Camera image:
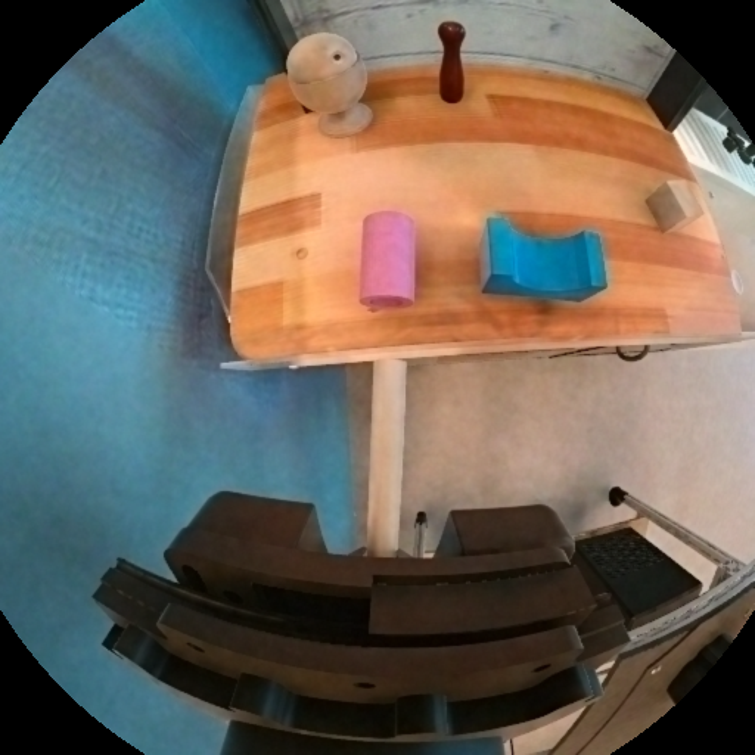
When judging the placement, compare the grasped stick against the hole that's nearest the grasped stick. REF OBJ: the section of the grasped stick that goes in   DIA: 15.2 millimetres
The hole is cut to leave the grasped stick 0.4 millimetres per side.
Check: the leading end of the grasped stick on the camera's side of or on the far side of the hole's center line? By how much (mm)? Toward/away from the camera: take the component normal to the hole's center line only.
Hard to tell from this view: probably between 6.0 mm to the camera's side and 6.0 mm to the far side. A closer look or another angle would help.
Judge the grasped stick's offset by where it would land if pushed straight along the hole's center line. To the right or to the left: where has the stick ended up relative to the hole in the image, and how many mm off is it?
To the right, 2.6 mm
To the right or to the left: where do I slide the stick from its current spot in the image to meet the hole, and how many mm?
To the left, 2.6 mm
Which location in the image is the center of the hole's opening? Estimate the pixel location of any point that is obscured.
(386, 302)
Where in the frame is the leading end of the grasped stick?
(390, 361)
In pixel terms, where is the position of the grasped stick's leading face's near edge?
(390, 358)
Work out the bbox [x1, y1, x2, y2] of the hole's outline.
[369, 298, 403, 306]
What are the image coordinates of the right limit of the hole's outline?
(403, 303)
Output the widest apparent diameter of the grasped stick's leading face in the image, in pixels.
32 px
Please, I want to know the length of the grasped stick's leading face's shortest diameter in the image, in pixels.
5 px
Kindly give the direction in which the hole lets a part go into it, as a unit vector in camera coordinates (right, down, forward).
[0.03, -1.00, 0.01]
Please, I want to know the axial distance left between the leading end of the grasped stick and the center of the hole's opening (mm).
27.6 mm
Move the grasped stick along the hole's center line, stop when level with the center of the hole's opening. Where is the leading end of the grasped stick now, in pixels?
(391, 303)
